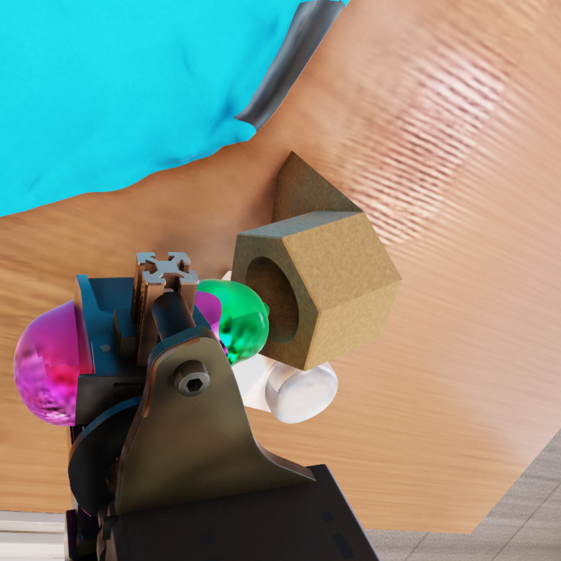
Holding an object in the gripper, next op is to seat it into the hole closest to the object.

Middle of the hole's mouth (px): [268, 300]
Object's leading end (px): [267, 309]
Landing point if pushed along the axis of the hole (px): [271, 307]
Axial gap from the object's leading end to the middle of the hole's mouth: 0.19 cm

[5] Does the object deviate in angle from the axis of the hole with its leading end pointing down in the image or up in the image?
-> Down

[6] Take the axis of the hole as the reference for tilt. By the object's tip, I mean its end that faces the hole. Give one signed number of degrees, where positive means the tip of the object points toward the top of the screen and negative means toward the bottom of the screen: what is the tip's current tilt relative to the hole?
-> -4
